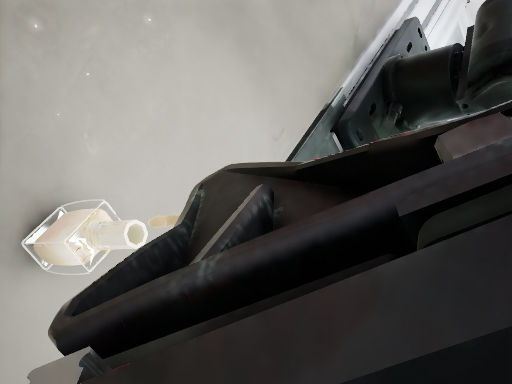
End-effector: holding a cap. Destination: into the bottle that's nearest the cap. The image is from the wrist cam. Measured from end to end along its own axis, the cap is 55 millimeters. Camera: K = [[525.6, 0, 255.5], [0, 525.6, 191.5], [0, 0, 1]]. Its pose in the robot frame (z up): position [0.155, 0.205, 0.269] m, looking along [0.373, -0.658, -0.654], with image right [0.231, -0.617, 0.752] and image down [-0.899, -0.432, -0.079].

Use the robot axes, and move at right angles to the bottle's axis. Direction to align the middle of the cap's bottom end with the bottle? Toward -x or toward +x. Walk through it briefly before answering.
Move toward the bottom of the picture ≈ 3.9 mm, along [-0.90, -0.43, 0.00]
Move away from the viewer ≈ 14.8 mm, along [0.43, -0.90, 0.00]
x: 3.9 × -0.9 + 14.8 × 0.43 = 2.9 mm
Answer: +x
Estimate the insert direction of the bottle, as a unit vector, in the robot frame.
[0.00, 0.00, -1.00]
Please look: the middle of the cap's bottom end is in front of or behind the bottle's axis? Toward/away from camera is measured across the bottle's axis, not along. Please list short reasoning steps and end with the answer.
Leading end at (150,222), bottle at (135,234)
Gap along the axis ≈ 28.6 mm
Pushed straight in, it lands at (101,225)
Its miss has a component of 33.8 px toward the viewer
Scale that way ≈ 2.29 px/mm
Offset = 33.8 / 2.29 = 14.8 mm
Answer: In front
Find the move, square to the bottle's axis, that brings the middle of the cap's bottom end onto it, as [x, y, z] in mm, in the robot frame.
[2.7, -15.0, 0.0]
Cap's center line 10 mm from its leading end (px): (169,220)
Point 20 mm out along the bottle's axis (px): (169,232)
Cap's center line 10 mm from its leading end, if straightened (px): (170,220)
